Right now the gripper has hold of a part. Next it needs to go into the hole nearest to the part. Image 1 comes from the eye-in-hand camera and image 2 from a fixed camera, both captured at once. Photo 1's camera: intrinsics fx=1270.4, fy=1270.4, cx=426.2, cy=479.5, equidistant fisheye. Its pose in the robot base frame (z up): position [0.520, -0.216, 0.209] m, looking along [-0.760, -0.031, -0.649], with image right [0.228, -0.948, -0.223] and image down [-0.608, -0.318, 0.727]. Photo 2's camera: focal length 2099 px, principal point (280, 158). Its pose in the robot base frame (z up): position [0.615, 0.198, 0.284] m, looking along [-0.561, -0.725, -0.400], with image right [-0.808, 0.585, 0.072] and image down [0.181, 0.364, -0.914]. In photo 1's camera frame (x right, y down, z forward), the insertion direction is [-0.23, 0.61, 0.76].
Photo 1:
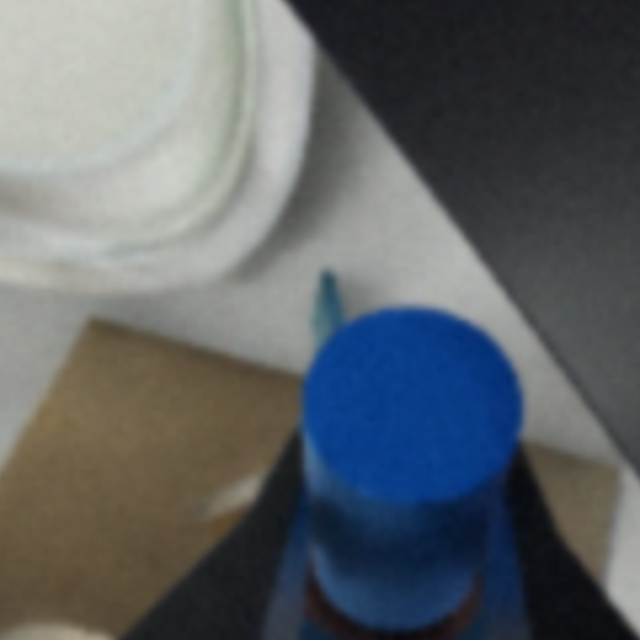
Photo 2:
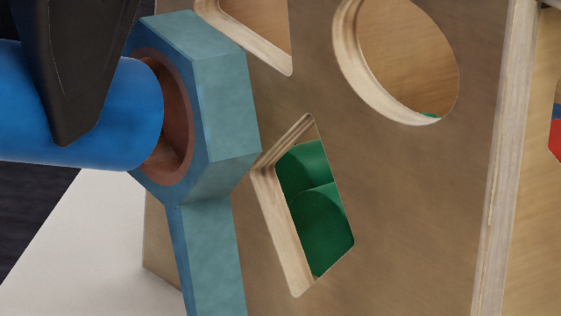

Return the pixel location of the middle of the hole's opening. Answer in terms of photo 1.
(385, 569)

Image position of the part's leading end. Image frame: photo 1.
(396, 551)

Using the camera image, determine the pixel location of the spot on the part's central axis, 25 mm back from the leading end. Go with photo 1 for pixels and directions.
(402, 498)

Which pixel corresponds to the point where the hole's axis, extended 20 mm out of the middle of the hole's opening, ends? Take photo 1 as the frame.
(409, 504)

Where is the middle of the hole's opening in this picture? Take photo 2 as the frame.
(155, 116)

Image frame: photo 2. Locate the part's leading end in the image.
(125, 114)

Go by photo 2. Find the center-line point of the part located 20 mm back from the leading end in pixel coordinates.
(66, 107)

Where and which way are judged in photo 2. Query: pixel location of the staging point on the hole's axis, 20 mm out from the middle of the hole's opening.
(89, 129)

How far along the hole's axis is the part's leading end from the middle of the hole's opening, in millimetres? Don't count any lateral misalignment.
8.7 mm

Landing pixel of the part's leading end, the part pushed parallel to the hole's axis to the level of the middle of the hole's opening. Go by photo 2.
(154, 109)

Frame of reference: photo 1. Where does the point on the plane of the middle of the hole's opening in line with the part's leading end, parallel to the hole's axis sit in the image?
(385, 578)

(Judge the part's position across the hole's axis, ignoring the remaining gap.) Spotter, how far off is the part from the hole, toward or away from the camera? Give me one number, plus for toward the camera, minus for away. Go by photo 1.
+1.8 mm

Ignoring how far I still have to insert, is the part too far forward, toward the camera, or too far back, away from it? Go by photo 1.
It's too far forward.

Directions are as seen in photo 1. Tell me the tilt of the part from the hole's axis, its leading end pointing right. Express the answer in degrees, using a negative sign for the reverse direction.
4.5

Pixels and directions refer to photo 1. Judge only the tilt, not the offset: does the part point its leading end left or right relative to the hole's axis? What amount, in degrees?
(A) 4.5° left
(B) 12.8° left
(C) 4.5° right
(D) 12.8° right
C

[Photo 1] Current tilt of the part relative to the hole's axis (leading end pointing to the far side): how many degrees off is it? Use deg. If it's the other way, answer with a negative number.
18.1

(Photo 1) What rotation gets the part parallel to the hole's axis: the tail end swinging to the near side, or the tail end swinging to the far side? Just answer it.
far side

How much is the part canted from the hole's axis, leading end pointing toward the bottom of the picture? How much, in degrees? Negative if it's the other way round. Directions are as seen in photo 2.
13.5

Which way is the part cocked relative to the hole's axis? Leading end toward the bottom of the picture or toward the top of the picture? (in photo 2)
down

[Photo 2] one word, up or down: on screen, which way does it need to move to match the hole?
down

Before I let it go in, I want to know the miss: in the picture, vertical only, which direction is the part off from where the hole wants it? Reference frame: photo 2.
Up
